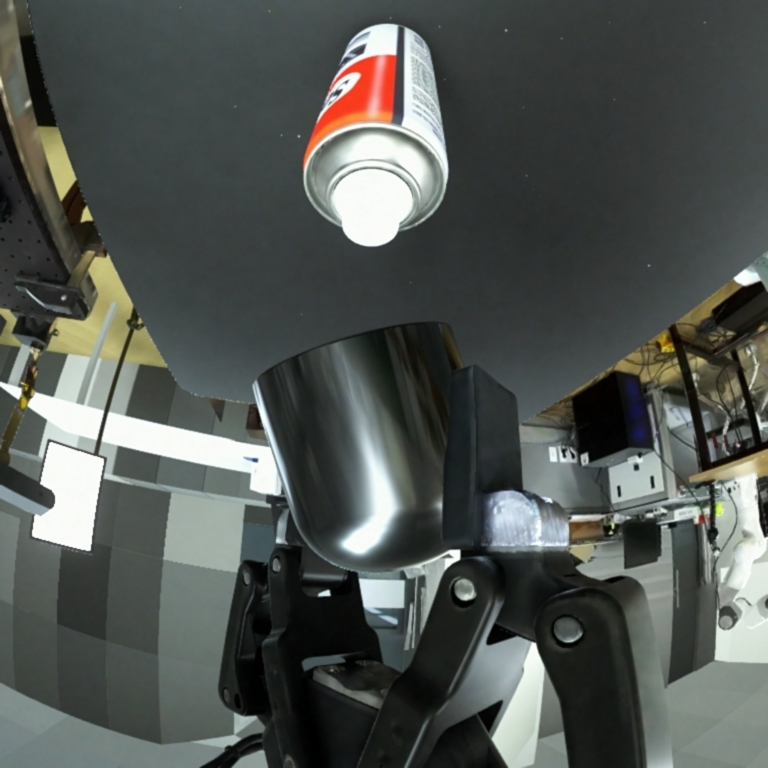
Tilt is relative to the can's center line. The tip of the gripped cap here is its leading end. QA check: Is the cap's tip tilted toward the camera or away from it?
The tip is tilted 16° toward the camera.
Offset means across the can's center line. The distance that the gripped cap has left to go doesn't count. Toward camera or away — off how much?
3.4 mm away from the camera.
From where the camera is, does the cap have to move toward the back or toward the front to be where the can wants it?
front
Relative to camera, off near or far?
Far
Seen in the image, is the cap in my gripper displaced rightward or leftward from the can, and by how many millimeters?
Leftward, 1.2 mm
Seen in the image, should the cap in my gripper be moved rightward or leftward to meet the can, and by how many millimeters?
Rightward, 1.2 mm
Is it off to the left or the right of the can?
left
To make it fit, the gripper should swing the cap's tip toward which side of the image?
Right
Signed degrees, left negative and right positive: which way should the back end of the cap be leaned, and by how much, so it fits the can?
-21°
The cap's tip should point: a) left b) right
b
